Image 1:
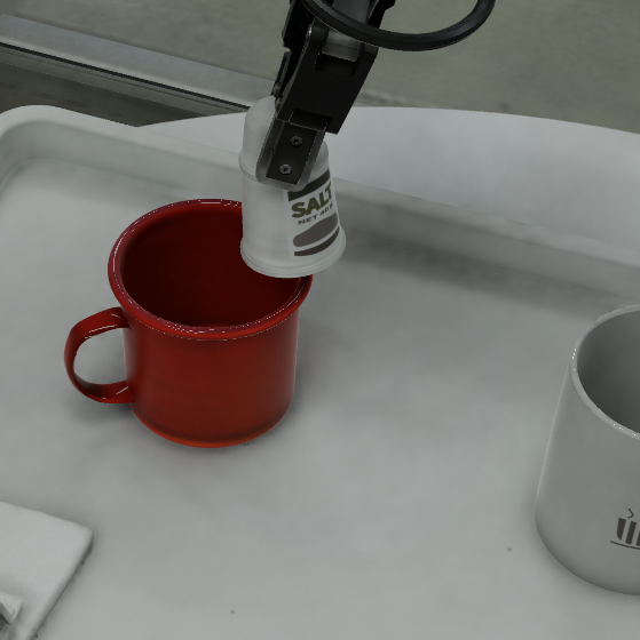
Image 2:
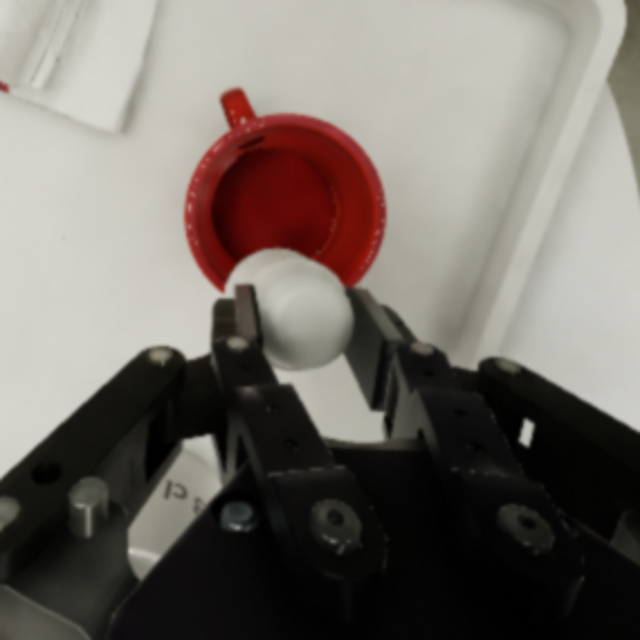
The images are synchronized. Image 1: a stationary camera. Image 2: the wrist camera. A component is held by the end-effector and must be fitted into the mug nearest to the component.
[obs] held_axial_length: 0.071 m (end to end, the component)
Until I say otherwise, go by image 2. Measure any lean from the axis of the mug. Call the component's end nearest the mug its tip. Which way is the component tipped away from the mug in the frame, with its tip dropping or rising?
dropping
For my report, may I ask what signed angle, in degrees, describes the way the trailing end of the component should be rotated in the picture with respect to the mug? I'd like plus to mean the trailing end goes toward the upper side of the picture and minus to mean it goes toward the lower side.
-7°
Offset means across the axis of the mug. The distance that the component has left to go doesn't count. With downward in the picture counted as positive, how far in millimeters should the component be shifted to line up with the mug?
-36.0 mm
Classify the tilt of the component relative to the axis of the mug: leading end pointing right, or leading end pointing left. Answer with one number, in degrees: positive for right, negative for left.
-5
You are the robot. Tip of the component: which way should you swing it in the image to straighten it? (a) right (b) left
a
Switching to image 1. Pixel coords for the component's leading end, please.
(293, 246)
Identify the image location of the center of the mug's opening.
(210, 262)
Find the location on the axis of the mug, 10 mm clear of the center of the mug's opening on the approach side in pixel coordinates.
(210, 245)
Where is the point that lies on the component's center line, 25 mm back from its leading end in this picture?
(288, 199)
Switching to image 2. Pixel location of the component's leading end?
(276, 302)
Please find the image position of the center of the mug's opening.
(285, 216)
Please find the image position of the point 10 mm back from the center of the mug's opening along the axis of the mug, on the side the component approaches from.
(287, 217)
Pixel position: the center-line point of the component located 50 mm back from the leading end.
(298, 314)
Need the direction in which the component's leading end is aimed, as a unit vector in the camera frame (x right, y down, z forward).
[-0.04, 0.05, 1.00]
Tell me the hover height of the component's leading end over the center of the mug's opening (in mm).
15.7 mm
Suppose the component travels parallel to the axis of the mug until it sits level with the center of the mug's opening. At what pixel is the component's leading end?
(274, 294)
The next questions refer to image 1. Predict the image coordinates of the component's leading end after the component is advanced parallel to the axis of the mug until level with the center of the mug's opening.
(291, 273)
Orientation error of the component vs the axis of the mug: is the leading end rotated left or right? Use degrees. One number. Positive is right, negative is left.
+7
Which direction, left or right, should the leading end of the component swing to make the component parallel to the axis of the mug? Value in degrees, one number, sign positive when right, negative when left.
-7
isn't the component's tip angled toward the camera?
yes
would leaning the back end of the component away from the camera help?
no
